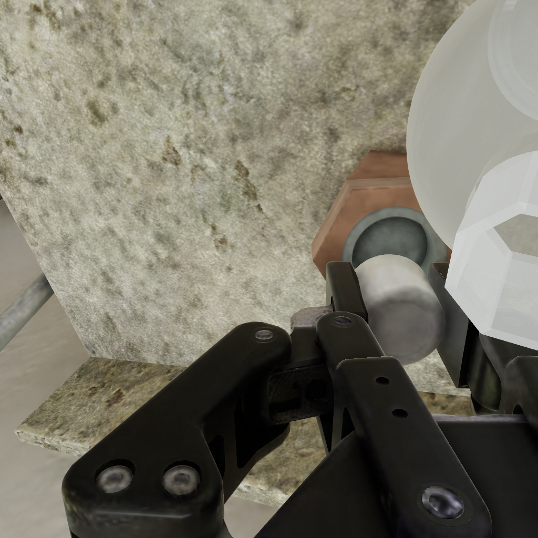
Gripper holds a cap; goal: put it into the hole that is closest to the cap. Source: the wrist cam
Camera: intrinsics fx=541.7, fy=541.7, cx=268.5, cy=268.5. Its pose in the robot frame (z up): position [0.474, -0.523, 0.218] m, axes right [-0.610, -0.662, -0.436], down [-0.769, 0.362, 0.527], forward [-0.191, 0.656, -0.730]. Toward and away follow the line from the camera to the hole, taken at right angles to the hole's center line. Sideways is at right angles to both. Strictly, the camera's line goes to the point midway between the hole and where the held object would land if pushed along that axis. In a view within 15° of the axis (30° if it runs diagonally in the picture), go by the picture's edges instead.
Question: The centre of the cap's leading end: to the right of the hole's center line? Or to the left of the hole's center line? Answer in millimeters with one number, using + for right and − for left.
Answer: -7.8
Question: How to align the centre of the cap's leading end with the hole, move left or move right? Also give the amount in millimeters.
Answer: right, 7.8 mm
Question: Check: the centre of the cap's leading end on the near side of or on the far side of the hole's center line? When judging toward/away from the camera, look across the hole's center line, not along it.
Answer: far side
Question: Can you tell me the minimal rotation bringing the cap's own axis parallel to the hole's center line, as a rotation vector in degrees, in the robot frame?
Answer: [3, 5, 3]
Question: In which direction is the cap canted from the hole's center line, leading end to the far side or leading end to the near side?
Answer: near side
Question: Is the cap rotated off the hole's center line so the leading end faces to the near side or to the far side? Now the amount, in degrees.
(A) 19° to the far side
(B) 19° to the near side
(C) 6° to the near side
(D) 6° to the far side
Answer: C
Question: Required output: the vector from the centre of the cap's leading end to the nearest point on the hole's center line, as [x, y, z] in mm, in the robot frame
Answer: [0.6, -6.9, -3.9]
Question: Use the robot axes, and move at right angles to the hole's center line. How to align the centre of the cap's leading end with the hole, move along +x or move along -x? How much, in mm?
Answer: +x, 0.6 mm
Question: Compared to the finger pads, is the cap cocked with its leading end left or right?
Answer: right
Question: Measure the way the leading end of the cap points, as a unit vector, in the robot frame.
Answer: [0.10, 0.43, -0.90]
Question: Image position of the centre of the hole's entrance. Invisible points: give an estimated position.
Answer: x=394, y=257
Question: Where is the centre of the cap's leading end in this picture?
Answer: x=386, y=292
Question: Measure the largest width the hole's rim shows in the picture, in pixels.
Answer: 86 px
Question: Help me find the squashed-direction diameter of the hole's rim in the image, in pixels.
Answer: 79 px
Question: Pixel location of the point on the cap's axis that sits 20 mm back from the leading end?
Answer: x=397, y=322
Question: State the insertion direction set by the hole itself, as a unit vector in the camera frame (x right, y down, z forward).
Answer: [0.05, -0.28, 0.96]
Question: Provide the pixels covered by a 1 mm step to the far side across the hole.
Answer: 2.7
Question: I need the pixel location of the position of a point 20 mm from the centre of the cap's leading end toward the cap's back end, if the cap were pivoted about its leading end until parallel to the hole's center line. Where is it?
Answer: x=397, y=315
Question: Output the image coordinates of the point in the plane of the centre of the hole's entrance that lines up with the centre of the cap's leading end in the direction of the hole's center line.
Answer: x=376, y=271
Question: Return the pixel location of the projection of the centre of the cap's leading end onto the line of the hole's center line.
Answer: x=406, y=277
